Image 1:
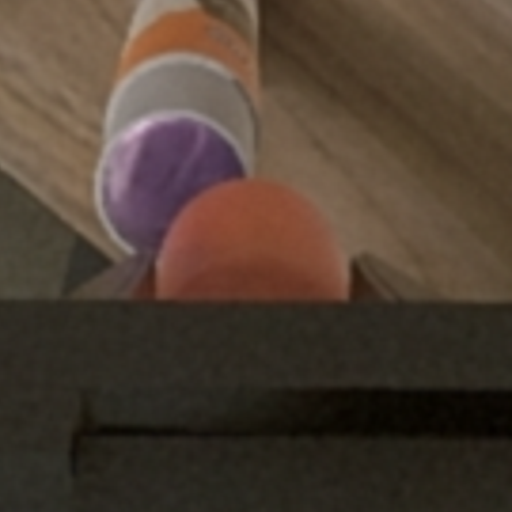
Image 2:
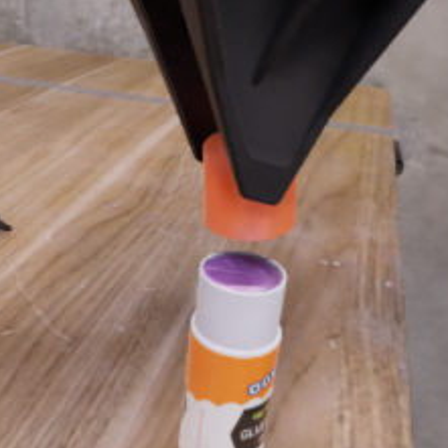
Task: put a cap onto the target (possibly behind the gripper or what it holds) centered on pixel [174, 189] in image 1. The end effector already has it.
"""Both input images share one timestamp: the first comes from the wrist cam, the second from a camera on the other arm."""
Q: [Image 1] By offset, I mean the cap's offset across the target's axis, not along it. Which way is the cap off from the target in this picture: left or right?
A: right
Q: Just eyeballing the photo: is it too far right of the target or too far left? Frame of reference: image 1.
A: It's too far right.
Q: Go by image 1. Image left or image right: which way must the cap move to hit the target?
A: Image left
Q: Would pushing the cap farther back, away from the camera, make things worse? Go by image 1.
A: Yes
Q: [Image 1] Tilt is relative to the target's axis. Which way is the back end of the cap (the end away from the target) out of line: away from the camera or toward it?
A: Toward it
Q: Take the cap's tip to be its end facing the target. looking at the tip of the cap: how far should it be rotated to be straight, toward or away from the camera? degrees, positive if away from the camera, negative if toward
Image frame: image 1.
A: -7°
